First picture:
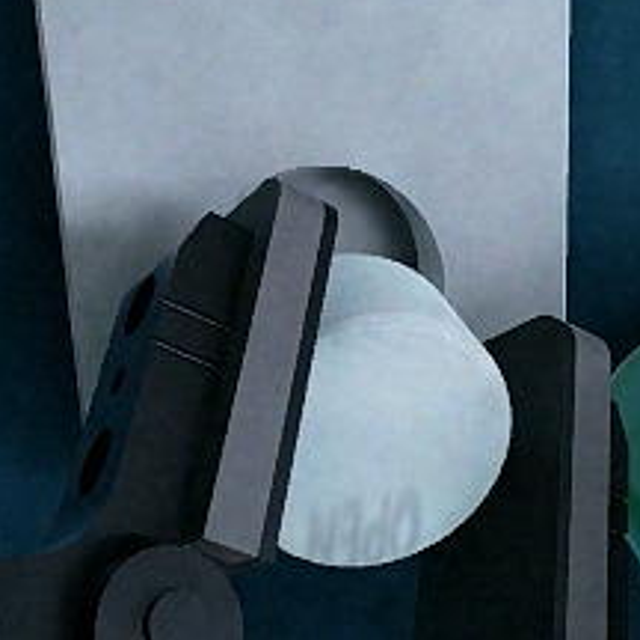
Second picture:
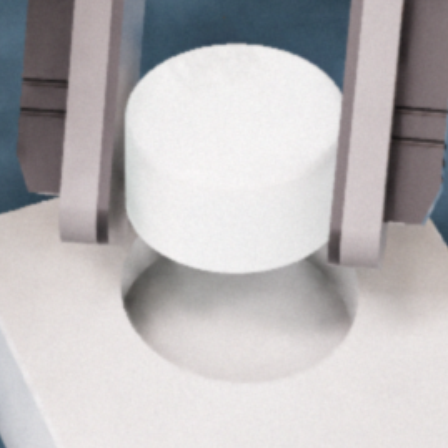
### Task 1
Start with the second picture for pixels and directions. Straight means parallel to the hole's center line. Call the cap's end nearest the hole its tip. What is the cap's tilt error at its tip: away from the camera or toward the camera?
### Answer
The tip is off by 8° toward the camera.
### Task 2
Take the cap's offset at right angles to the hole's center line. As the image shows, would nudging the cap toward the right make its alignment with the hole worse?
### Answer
No
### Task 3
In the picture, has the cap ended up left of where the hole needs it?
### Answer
Yes
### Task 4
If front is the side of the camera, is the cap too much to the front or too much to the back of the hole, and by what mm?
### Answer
Too much to the back, 6 mm.
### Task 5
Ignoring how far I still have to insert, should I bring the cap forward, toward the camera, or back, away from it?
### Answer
I should bring it forward.
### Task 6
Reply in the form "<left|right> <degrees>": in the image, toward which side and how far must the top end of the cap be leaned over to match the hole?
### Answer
right 4
